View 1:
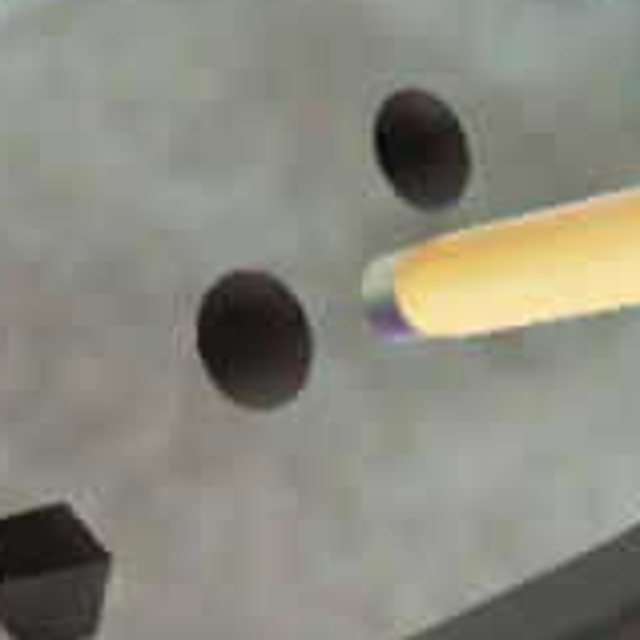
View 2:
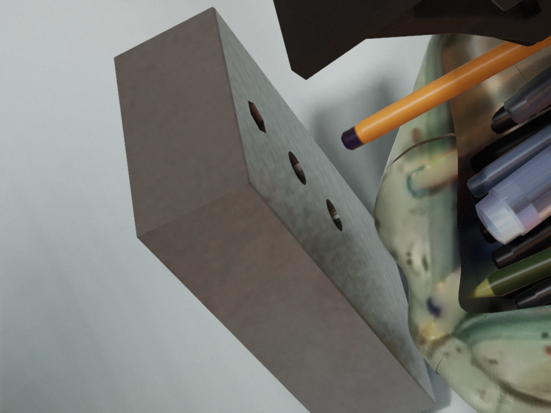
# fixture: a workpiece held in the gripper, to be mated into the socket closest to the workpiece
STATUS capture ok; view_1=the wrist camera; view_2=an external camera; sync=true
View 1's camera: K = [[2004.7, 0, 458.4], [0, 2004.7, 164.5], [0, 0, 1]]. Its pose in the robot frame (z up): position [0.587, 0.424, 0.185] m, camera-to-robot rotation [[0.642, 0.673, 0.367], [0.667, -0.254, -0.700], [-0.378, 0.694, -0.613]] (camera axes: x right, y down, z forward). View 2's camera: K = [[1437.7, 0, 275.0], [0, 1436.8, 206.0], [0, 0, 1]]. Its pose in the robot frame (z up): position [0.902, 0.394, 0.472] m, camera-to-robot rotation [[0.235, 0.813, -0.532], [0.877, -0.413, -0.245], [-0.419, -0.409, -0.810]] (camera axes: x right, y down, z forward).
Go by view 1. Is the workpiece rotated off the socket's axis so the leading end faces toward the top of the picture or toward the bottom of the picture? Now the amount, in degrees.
up, 4 degrees
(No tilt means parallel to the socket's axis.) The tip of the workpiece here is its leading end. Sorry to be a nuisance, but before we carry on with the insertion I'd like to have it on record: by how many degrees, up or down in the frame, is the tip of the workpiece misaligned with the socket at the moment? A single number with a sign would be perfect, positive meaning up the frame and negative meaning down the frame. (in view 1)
+4°
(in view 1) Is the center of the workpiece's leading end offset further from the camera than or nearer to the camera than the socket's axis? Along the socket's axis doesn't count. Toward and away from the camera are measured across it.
nearer
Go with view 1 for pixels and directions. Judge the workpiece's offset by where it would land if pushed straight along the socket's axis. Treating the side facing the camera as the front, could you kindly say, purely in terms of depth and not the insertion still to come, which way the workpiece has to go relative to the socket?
Toward the back
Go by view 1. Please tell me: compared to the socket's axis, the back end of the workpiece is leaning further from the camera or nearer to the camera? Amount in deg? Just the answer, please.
nearer, 5 degrees
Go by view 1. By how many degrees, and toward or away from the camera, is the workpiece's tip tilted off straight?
5 degrees, away from the camera.
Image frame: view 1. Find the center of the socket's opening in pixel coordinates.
[256, 339]
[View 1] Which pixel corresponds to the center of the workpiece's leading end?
[385, 299]
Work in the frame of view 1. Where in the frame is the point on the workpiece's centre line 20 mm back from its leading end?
[559, 262]
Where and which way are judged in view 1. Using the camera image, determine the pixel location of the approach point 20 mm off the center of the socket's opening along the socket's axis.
[412, 289]
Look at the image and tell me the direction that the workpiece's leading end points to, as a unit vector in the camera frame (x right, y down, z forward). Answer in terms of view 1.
[-0.63, 0.18, 0.76]
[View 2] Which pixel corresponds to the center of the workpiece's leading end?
[344, 143]
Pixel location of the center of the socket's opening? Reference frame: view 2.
[297, 168]
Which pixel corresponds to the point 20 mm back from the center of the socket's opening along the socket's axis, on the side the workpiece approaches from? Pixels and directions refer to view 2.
[352, 141]
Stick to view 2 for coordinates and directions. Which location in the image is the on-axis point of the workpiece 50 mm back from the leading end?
[482, 67]
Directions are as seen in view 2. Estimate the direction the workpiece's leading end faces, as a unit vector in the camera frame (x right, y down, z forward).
[-0.83, 0.45, 0.33]
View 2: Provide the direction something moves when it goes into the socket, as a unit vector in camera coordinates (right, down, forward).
[-0.88, 0.41, 0.24]
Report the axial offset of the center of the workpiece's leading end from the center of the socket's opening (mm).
17.6 mm
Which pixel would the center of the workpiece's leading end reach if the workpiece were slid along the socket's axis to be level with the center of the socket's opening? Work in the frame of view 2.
[296, 166]
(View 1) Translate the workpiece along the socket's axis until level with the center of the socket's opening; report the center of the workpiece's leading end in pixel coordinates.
[249, 343]
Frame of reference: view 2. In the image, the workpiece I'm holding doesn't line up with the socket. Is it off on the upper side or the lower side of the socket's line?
upper
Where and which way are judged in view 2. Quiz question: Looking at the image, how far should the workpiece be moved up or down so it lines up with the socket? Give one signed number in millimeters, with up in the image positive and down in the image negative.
-0.7 mm
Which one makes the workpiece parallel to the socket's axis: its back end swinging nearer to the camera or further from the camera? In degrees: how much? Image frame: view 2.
further, 5 degrees
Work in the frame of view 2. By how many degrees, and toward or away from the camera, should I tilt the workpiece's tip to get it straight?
5 degrees, toward the camera.
